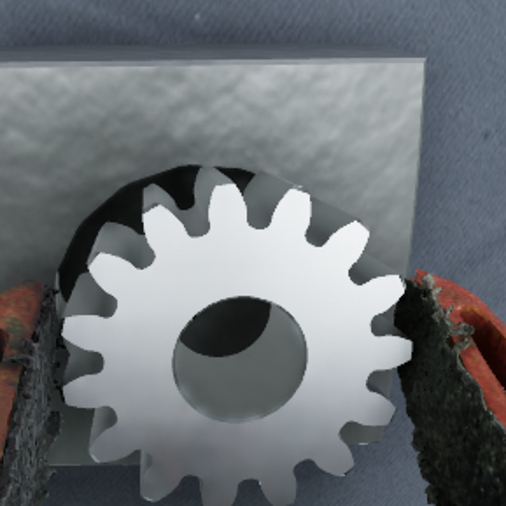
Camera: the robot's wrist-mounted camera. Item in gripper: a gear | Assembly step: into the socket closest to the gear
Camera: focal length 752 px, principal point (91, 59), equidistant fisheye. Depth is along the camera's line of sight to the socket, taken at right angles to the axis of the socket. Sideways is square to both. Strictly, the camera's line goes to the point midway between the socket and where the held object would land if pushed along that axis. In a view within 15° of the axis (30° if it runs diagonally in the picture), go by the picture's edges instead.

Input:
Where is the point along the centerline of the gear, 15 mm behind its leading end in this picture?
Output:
(231, 336)

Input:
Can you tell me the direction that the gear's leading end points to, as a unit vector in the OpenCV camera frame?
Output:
[0.07, 0.08, 0.99]

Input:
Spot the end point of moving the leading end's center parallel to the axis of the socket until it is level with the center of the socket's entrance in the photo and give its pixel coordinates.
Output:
(213, 292)

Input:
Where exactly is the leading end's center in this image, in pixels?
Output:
(219, 308)

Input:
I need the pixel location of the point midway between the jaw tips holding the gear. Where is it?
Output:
(230, 343)

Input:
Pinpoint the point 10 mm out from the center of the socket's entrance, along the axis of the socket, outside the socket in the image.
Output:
(206, 329)

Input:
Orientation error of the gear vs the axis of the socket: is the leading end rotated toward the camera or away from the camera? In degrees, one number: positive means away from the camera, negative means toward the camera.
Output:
12.5

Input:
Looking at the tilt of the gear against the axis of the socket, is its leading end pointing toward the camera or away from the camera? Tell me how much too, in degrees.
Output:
12.5 degrees away

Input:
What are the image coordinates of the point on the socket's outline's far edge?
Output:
(236, 405)
